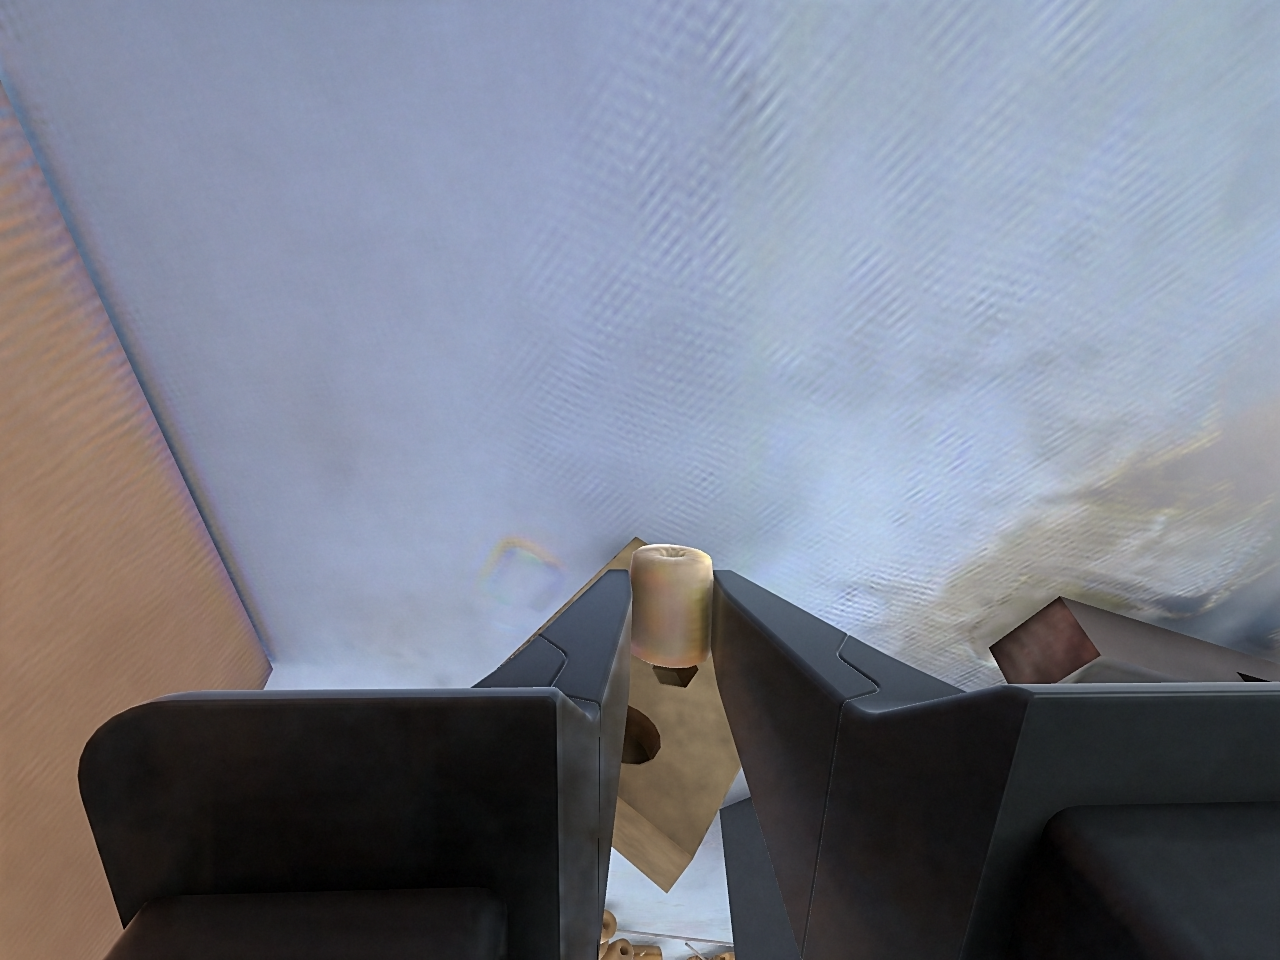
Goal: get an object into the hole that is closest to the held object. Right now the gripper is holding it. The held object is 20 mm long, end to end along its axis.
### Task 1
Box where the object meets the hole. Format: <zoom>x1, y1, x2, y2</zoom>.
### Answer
<zoom>490, 450, 800, 760</zoom>
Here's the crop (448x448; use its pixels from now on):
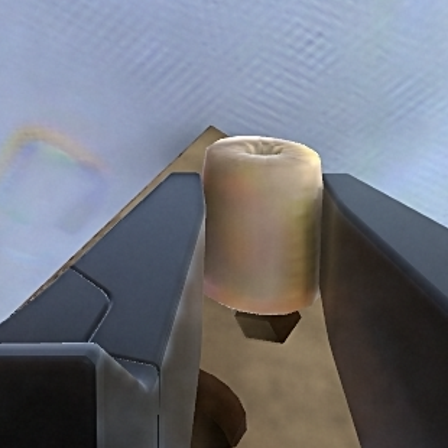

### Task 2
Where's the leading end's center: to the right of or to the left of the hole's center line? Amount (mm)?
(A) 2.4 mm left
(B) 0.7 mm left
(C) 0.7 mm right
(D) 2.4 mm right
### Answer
D

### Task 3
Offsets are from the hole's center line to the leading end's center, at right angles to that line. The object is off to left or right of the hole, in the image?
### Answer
Right

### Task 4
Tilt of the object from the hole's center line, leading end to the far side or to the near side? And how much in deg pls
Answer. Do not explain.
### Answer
22° to the near side

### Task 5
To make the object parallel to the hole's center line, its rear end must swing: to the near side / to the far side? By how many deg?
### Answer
22° to the near side

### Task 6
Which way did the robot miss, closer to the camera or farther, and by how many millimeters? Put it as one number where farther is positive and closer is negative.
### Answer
+1.0 mm

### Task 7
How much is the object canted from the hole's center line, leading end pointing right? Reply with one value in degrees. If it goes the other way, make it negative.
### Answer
16

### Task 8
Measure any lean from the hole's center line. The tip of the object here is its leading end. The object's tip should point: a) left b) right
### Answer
a

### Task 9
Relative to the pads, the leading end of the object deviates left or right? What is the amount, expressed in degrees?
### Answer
0°

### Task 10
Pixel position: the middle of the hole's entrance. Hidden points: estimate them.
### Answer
(193, 407)

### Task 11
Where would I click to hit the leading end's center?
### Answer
(256, 289)

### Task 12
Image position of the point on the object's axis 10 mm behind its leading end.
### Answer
(259, 219)

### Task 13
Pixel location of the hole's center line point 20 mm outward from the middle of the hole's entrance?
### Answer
(218, 340)

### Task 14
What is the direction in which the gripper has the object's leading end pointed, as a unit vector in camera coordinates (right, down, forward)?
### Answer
[-0.03, 0.97, 0.26]

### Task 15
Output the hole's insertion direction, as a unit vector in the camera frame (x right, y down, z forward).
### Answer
[-0.19, 0.75, 0.64]

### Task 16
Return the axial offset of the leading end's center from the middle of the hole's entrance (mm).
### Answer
33.1

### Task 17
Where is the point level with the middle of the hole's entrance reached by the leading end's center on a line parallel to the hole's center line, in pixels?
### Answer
(209, 408)

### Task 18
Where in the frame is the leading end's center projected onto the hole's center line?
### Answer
(237, 288)
